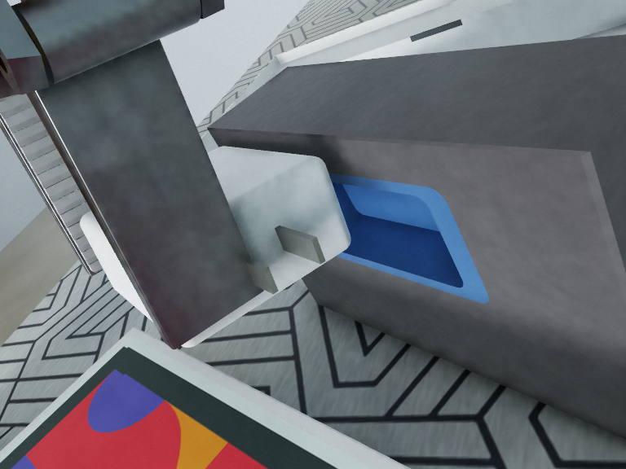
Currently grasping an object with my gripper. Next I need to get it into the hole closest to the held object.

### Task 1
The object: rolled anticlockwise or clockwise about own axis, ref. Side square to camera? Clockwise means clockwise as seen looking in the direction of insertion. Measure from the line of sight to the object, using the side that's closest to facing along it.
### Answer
Clockwise

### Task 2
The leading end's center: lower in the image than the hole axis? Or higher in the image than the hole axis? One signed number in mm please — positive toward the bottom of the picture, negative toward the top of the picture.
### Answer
-23

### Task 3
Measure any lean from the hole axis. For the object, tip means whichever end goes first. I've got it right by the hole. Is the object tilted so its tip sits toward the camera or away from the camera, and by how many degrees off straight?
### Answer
Tip away from the camera, 3°

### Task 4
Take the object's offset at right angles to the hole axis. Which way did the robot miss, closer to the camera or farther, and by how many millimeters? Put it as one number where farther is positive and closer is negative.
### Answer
+10 mm

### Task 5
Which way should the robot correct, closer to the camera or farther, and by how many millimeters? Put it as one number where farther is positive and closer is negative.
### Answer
-10 mm

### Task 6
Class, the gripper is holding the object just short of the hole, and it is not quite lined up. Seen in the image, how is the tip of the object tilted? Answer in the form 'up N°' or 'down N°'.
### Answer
down 10°

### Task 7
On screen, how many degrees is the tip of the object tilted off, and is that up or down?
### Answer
10°, down
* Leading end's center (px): (284, 188)
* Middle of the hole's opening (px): (364, 226)
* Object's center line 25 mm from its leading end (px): (209, 230)
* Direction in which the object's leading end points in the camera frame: [0.78, -0.47, 0.41]
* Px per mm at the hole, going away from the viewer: 1.6
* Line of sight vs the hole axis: 65°
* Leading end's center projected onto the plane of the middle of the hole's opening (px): (299, 176)
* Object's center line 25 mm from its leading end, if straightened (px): (219, 244)
